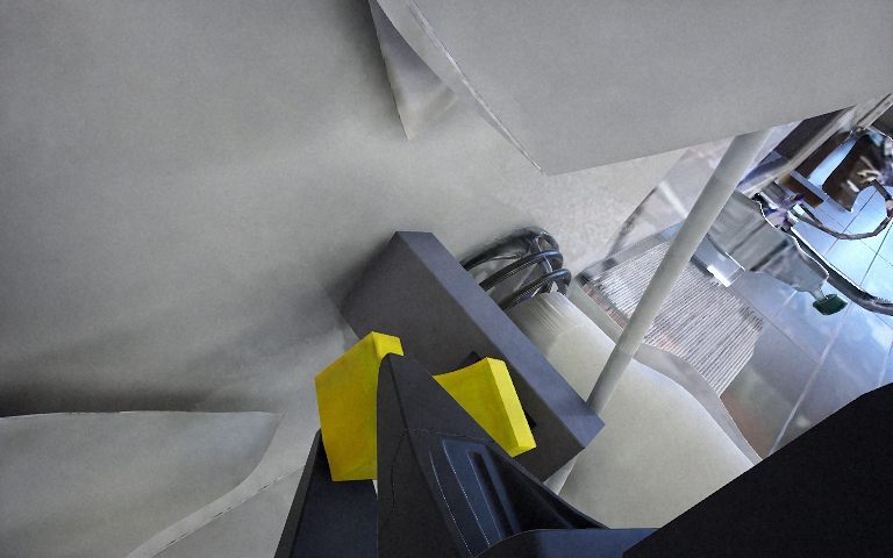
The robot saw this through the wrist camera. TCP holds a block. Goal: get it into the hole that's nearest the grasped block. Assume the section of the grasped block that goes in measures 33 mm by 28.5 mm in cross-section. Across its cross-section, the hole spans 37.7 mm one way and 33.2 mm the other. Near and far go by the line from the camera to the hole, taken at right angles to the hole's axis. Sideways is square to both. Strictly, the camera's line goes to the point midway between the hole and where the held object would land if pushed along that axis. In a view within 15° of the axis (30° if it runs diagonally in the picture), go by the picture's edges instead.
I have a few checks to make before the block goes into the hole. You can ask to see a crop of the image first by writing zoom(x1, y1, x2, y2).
zoom(310, 178, 690, 558)
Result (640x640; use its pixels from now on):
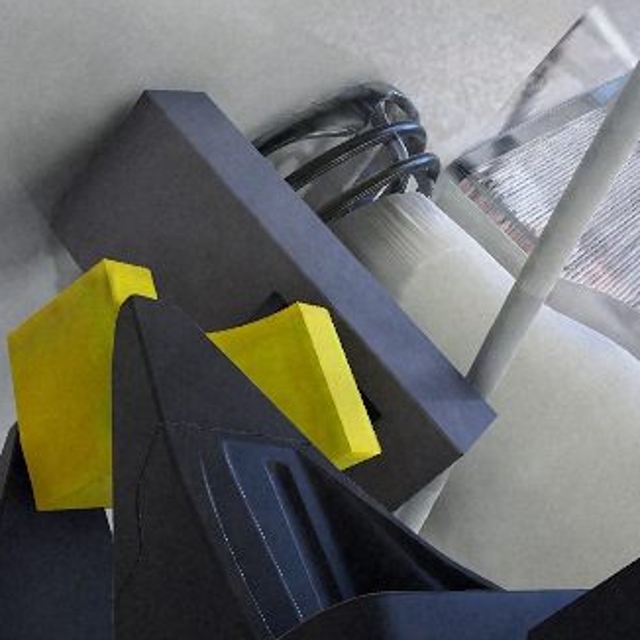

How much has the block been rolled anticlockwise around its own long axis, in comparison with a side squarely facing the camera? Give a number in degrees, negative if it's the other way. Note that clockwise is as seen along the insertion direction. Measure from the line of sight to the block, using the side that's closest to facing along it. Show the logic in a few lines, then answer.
Across its leading end, its midline runs from (278, 335) to (328, 480)
Square to the camera, that would run from (306, 327) to (297, 485)
So it's rolled about 28° anticlockwise
Answer: +28

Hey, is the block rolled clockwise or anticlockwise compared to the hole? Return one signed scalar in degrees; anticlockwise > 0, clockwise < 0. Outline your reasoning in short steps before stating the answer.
Across its leading end, its midline runs from (278, 335) to (328, 480)
Matched to the hole, that would run from (269, 343) to (339, 473)
So it's rolled about 11° clockwise
Answer: -11

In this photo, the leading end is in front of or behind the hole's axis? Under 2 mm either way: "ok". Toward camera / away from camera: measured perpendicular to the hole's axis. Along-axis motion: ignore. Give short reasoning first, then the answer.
Leading end at (302, 404), hole at (282, 392)
Gap along the axis ≈ 14.1 mm
Pushed straight in, it lands at (331, 386)
Its miss has a component of 44.9 px toward the viewer
Scale that way ≈ 3.64 px/mm
Offset = 44.9 / 3.64 = 12.3 mm
Answer: In front

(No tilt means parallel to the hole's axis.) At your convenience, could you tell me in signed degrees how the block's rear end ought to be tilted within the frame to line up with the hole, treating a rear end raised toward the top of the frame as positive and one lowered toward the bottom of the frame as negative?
-21°

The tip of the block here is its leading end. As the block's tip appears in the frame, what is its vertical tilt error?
Tip tilted down

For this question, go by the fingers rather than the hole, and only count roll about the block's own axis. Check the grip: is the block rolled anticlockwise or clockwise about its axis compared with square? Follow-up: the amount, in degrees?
10 deg clockwise

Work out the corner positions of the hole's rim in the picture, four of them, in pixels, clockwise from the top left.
(273, 286), (382, 414), (290, 496), (195, 372)

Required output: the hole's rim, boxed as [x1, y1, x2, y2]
[195, 286, 382, 496]

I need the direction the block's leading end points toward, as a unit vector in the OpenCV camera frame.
[0.68, 0.25, 0.69]

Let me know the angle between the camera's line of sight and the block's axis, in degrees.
38

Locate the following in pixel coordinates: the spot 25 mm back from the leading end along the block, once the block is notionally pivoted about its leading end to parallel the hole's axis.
(240, 443)
